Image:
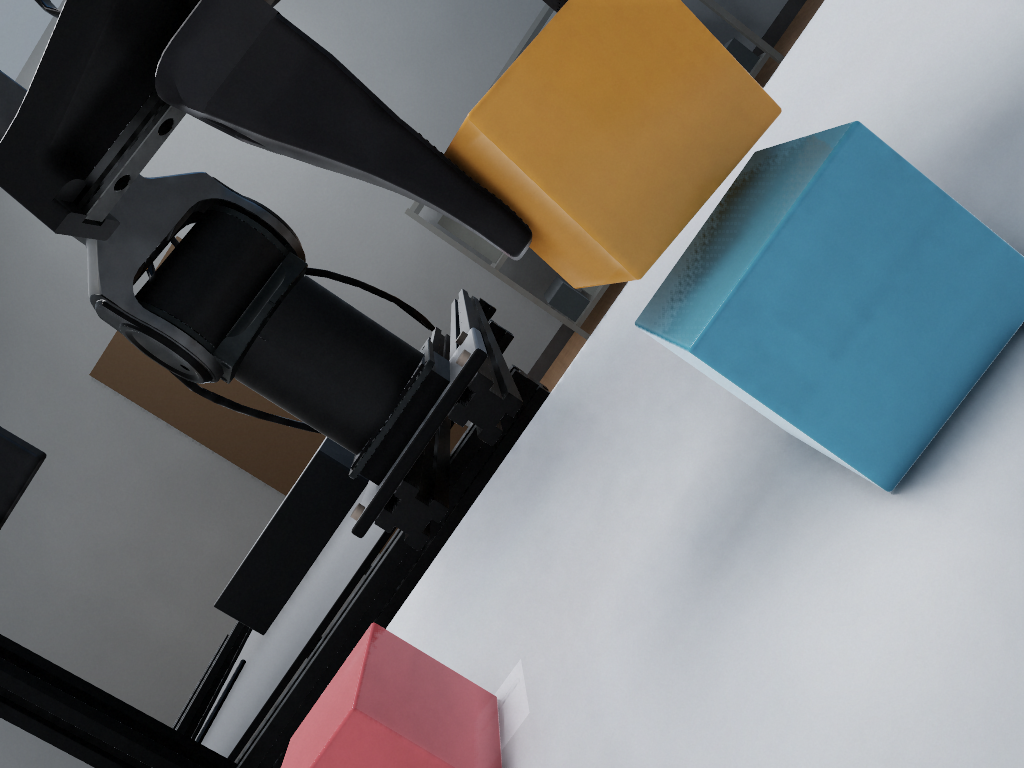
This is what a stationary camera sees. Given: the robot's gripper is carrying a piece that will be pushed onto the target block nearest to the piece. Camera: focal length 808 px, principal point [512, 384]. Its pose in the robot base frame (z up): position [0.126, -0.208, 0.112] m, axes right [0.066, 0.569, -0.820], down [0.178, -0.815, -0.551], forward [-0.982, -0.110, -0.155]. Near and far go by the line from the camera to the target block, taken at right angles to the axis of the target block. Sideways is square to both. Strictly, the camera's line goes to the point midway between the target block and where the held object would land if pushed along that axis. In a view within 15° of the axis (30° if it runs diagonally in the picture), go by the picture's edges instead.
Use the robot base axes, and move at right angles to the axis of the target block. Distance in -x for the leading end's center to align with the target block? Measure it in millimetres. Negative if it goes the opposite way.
-24
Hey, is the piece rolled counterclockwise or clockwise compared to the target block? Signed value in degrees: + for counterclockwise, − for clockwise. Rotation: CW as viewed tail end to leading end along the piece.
9
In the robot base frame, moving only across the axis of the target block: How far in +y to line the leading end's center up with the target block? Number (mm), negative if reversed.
-2
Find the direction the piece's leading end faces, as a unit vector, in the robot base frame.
[-0.03, -0.13, -0.99]
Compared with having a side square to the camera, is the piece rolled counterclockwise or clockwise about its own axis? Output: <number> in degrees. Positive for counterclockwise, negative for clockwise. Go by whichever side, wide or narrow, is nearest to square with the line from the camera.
21
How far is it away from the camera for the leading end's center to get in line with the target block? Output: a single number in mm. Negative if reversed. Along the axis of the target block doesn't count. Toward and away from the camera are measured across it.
-24
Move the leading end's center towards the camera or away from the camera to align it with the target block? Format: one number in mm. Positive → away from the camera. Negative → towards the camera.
-24
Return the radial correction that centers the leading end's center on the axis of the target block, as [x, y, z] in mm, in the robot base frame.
[24.1, -2.2, 0.0]
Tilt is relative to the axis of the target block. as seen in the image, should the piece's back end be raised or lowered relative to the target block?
it should be lowered.
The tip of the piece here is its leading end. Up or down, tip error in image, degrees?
Down 8°
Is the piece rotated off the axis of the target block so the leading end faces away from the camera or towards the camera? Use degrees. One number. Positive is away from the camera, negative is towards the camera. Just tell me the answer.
1
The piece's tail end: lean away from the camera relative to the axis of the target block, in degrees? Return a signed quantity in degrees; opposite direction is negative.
-1
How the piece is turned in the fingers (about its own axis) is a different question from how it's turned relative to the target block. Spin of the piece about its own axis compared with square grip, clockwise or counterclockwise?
counterclockwise
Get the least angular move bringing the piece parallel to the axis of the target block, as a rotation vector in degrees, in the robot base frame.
[7, -2, 0]
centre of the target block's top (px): [725, 236]
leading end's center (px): [668, 210]
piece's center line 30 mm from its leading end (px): [558, 100]
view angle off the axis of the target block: 75°
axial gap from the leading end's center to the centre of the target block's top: 6 mm
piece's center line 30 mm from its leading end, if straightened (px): [544, 118]
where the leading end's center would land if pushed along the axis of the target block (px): [692, 227]
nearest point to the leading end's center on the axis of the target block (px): [698, 216]
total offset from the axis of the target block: 24 mm
